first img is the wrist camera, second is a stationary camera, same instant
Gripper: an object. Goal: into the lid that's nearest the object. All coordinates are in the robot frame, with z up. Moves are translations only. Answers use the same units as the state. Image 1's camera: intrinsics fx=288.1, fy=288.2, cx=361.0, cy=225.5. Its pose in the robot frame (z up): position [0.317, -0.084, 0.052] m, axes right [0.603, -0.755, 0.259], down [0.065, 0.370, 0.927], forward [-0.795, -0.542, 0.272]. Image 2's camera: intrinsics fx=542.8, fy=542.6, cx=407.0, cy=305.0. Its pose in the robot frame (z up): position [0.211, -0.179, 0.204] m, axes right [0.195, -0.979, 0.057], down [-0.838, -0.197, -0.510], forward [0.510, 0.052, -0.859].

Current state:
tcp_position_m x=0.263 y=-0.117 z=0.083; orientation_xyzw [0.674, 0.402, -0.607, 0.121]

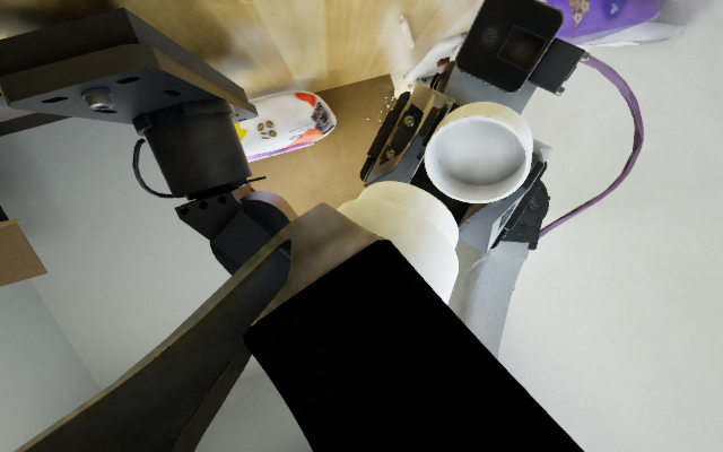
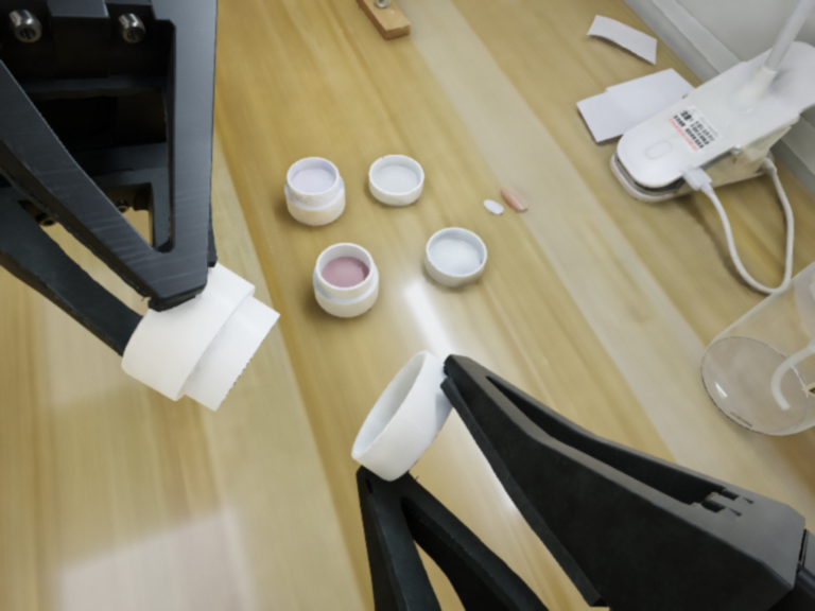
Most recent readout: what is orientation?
[0.674, 0.402, -0.607, 0.121]
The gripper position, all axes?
x=0.263 y=-0.117 z=0.083
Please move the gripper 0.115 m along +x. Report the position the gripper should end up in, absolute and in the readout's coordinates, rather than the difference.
x=0.378 y=-0.117 z=0.083
